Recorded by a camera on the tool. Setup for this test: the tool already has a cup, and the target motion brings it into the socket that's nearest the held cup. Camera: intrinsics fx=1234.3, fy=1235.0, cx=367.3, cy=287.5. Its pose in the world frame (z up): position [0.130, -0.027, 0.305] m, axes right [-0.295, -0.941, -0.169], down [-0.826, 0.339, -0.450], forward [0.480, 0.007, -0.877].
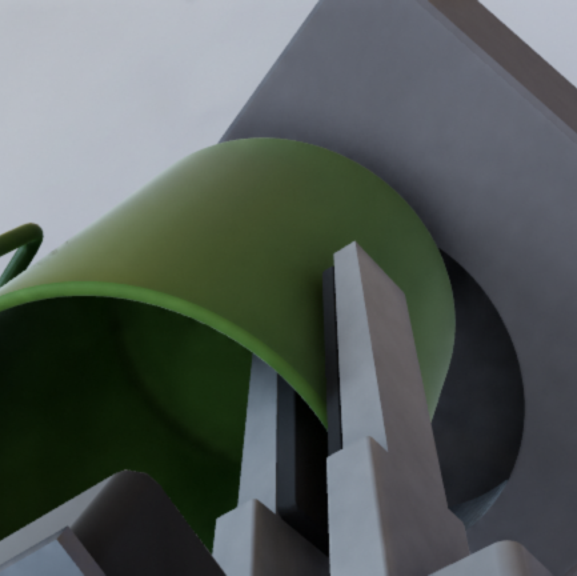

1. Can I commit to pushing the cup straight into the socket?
Not yet. Swing the cup's rear end 11° to the left and 6° toward the top of the picture, pivoting on its leading end. Shift the cup 13 mm to the right and 19 mm toward the bottom of the picture. Then push it straight in.

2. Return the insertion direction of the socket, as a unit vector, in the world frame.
[0.51, -0.42, -0.75]

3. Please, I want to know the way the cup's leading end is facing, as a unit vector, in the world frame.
[0.67, -0.29, -0.69]

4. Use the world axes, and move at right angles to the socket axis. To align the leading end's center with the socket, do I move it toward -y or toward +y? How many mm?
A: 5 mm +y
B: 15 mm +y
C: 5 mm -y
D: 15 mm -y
C

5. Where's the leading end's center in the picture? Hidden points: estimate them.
(277, 312)

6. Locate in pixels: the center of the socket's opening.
(351, 391)

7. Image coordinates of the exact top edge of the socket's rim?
(350, 215)

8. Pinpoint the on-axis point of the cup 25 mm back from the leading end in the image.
(244, 358)

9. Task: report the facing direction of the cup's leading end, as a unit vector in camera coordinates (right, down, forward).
[0.19, -0.34, 0.92]

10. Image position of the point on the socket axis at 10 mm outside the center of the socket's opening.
(332, 405)

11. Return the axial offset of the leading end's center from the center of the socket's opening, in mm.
9 mm

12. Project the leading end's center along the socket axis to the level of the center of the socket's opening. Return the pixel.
(296, 302)

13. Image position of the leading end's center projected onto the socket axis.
(334, 404)

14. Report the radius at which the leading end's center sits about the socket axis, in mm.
23 mm
